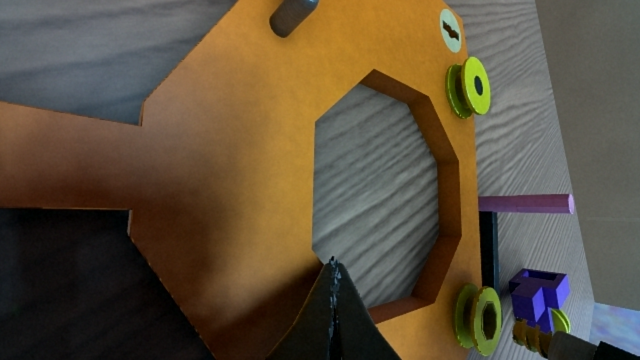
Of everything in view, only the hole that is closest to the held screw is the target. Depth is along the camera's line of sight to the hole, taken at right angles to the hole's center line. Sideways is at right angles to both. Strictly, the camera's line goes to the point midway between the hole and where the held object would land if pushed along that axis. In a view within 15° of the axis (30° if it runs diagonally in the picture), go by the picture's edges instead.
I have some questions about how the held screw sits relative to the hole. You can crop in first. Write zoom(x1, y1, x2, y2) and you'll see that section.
zoom(450, 180, 630, 360)
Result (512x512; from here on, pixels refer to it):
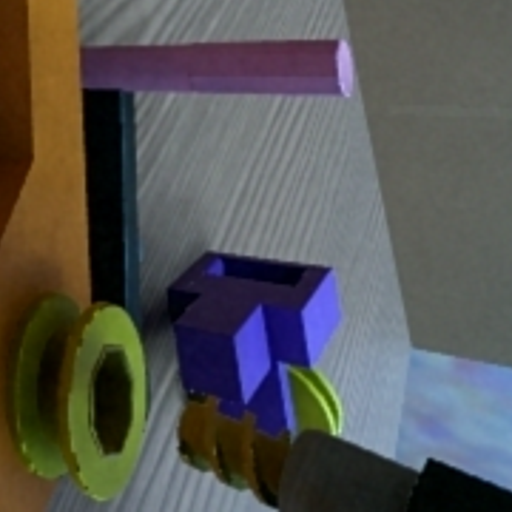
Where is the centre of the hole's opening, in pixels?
(113, 400)
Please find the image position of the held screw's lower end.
(187, 423)
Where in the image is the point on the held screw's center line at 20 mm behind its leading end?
(343, 498)
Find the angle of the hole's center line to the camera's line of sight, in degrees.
70°
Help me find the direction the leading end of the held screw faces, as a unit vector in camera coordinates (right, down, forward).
[-0.54, -0.08, 0.84]
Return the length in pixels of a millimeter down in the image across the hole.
5.8
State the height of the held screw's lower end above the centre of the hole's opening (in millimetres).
12.7 mm
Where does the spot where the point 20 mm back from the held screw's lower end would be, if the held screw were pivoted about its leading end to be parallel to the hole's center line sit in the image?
(346, 473)
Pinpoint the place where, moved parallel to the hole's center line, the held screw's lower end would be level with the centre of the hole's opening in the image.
(104, 398)
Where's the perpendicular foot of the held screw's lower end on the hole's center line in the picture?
(195, 425)
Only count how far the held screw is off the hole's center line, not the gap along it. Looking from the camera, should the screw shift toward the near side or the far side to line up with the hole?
Far side
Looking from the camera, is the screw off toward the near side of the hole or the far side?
Near side
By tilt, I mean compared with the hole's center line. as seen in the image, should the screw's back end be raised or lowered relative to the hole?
it should be raised.
